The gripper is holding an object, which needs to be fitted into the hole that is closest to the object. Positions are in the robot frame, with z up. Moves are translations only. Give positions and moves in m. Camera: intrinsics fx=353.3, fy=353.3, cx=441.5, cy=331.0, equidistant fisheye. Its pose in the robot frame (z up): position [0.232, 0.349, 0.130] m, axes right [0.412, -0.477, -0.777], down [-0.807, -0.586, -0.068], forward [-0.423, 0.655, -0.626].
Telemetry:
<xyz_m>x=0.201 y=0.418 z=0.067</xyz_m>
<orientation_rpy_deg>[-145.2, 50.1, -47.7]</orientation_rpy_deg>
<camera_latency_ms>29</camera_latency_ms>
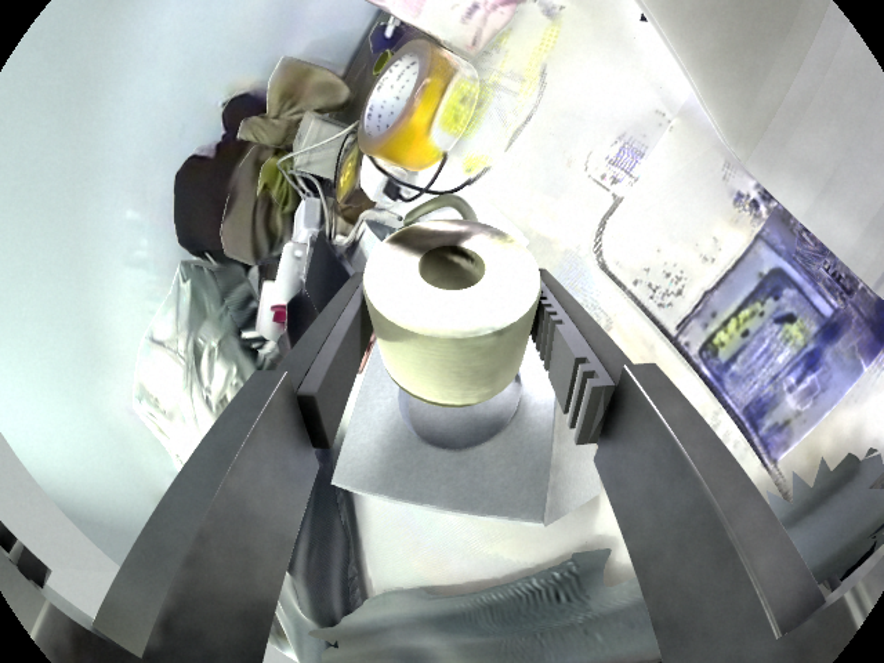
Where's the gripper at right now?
x=0.201 y=0.418 z=0.067
